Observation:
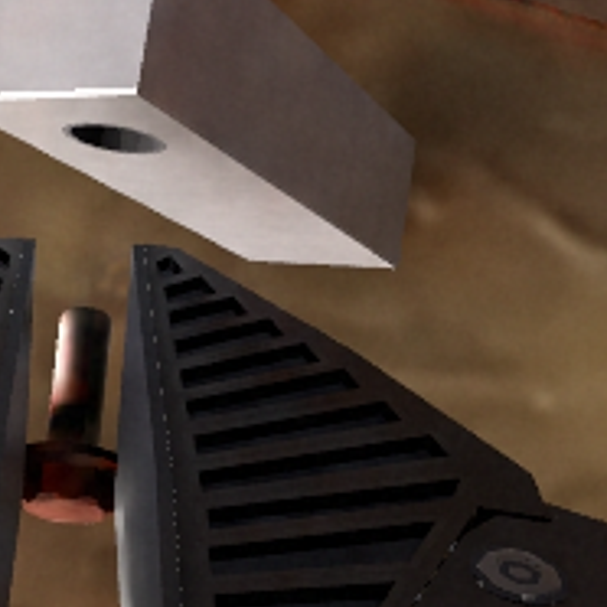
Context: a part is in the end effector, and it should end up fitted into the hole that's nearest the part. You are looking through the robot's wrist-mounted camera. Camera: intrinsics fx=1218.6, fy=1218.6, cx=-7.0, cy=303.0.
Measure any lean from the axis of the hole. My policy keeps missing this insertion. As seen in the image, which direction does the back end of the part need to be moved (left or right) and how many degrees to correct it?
Left, 4 degrees
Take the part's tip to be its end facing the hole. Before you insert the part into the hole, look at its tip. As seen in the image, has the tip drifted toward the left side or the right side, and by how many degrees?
The left side, 4 degrees
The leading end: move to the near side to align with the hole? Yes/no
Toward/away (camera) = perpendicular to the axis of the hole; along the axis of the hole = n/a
Yes
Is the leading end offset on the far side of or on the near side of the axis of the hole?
Far side
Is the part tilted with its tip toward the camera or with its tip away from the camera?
It's tilted 19° with its tip away from the camera.
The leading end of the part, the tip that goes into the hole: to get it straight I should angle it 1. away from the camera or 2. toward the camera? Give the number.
2
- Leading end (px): [87, 315]
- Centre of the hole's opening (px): [114, 139]
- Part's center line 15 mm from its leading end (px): [76, 444]
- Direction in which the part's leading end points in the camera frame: [0.11, -0.89, 0.43]
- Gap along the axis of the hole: 18.0 mm
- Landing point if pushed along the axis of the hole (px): [113, 158]
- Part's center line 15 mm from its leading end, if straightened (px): [64, 450]
